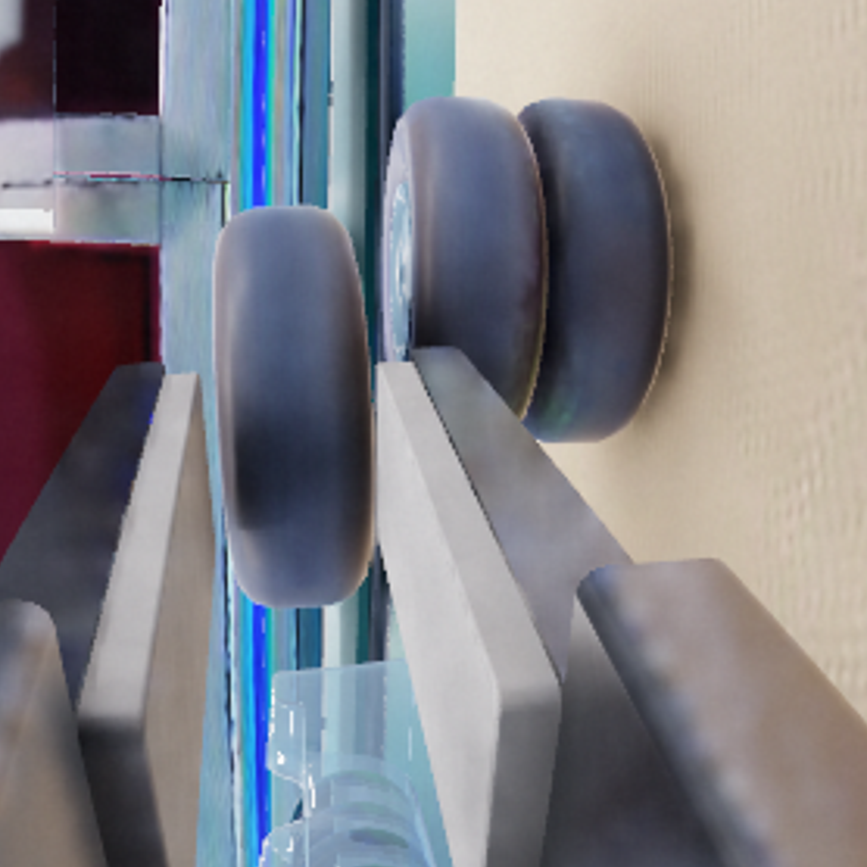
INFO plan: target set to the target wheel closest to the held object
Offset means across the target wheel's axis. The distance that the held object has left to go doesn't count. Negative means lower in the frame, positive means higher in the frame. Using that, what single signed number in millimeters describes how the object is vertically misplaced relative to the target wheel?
-15.4 mm

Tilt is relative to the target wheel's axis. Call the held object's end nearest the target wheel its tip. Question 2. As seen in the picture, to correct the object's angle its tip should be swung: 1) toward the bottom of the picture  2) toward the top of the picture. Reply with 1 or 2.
1

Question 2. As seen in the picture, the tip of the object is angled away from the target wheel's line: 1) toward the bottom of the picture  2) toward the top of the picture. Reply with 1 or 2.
2

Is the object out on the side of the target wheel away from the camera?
No

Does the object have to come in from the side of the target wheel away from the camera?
No

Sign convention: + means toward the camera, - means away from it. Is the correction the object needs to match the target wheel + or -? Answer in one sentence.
The correction is -.
